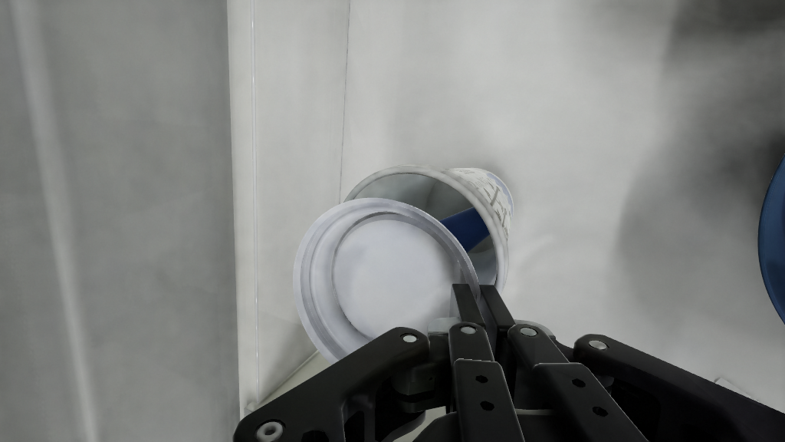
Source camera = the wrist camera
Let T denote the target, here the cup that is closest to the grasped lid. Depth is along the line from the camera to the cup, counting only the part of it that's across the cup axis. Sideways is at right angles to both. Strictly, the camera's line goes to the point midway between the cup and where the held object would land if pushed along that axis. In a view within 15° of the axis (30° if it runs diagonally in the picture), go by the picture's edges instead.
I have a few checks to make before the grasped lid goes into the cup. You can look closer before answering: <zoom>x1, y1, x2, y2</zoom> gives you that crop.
<zoom>260, 80, 590, 410</zoom>
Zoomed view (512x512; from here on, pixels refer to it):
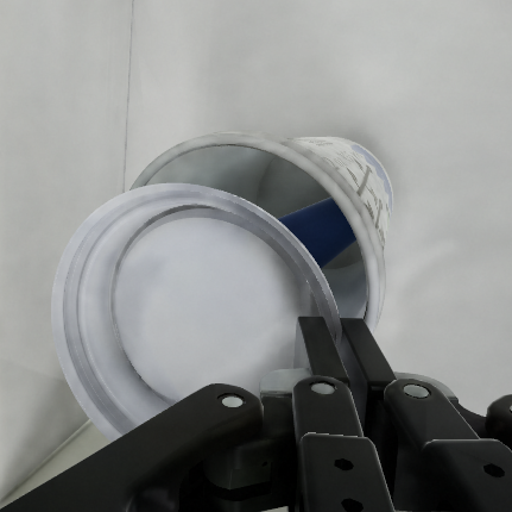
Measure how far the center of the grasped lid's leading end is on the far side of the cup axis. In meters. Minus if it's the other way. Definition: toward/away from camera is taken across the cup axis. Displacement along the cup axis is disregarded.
0.0130
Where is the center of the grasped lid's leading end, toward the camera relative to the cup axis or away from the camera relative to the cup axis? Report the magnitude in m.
away, 0.0130 m
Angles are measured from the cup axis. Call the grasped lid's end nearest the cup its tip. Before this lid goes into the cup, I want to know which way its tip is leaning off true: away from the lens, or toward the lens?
Away from the lens
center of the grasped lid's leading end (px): [210, 317]
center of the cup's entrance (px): [233, 276]
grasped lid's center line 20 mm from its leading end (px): [184, 341]
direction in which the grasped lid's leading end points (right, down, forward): [0.38, -0.19, 0.91]
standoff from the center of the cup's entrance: 0.0052 m
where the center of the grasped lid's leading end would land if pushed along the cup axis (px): [216, 311]
